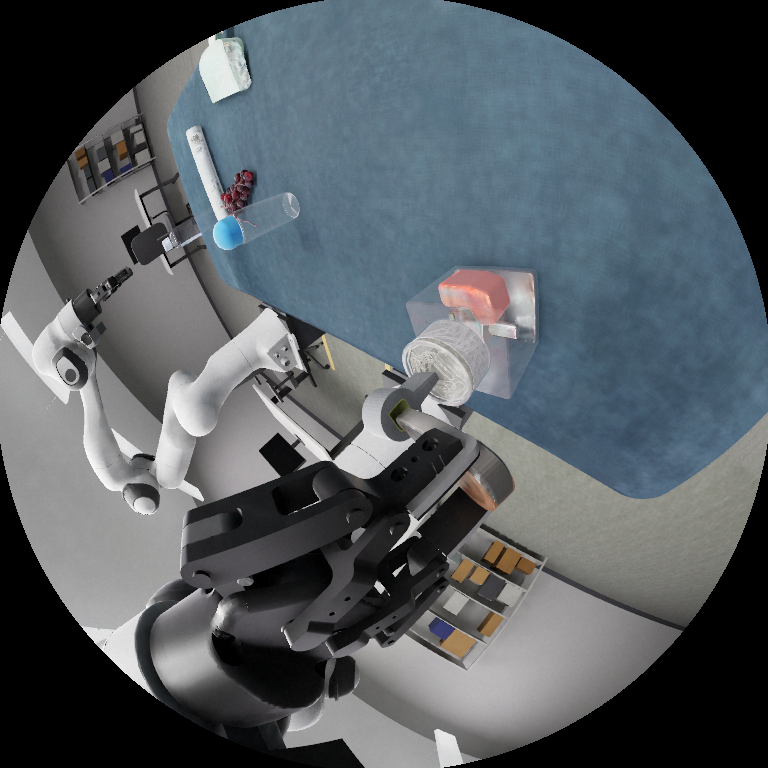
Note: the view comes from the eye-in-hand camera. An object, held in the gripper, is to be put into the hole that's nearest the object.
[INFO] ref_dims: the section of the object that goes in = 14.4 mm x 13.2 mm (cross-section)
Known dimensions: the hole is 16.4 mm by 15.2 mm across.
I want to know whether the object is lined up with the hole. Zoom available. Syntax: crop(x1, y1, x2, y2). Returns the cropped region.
crop(350, 370, 450, 470)
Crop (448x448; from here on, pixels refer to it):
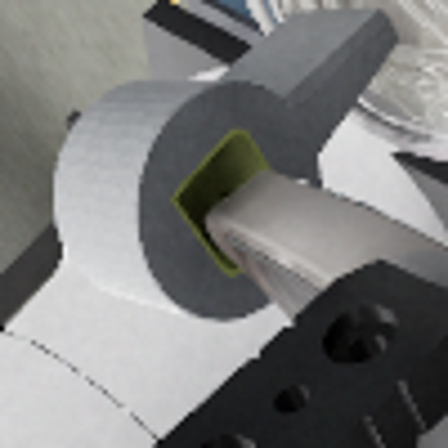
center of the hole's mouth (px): [235, 203]
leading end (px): [238, 201]
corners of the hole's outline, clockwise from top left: [239, 127], [291, 208], [230, 278], [174, 197]
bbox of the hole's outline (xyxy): [174, 127, 291, 278]
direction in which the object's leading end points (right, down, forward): [-0.43, -0.29, 0.86]
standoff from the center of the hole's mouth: 3 mm
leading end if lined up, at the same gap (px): [250, 205]
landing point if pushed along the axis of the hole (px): [223, 198]

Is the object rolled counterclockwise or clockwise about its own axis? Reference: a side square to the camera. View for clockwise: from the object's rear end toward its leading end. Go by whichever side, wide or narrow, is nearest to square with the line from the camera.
clockwise
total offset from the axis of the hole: 2 mm
